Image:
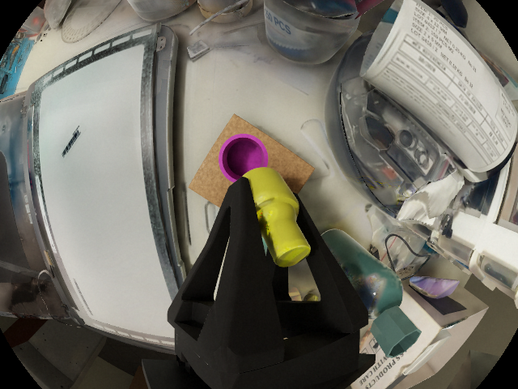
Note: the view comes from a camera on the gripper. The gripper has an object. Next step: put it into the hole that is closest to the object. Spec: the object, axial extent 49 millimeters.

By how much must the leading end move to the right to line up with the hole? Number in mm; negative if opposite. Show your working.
Leading end at (258, 188), hole at (242, 159)
Gap along the axis ≈ 25.8 mm
Pushed straight in, it lands at (256, 182)
Its miss has a component of 13.9 px to the right
Scale that way ≈ 1.45 px/mm
Offset = 13.9 / 1.45 = 9.6 mm
So: -9.6
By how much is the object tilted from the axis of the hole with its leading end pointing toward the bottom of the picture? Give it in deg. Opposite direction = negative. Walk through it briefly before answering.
Leading end at (258, 188)
30 mm back along its center line: (277, 225)
If it were straight, that would be at (262, 200)
The difference has a component of 28.4 px toward the bottom of the picture
At about 2.19 px/mm, that's 28.4 / 2.19 = 13.0 mm
Its rear end leans asin(13.0 / 30) = 26° that way, so its leading end points toward the top of the picture
So: -26
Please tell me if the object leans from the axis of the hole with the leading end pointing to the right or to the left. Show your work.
Leading end at (258, 188)
30 mm back along its center line: (277, 225)
If it were straight, that would be at (262, 200)
The difference has a component of 16.6 px to the right
At about 2.27 px/mm, that's 16.6 / 2.27 = 7.3 mm
Its rear end leans asin(7.3 / 30) = 14° that way, so its leading end points to the left
So: Left
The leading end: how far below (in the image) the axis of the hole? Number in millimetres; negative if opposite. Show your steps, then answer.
Leading end at (258, 188), hole at (242, 159)
Gap along the axis ≈ 25.8 mm
Pushed straight in, it lands at (256, 182)
Its miss has a component of 23.4 px toward the bottom of the picture
Scale that way ≈ 1.45 px/mm
Offset = 23.4 / 1.45 = 16.1 mm
So: 16.1
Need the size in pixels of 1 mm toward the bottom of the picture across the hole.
1.5
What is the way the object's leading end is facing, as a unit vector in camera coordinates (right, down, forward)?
[-0.29, -0.59, 0.76]
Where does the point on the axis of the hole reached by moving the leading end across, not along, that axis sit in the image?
(241, 160)
